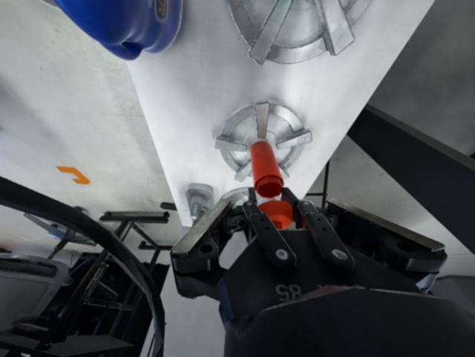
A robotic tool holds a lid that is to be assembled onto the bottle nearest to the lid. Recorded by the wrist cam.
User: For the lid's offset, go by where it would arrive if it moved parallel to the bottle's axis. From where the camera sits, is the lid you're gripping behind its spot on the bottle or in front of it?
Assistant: In front
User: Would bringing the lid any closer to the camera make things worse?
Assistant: Yes
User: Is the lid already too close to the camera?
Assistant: Yes
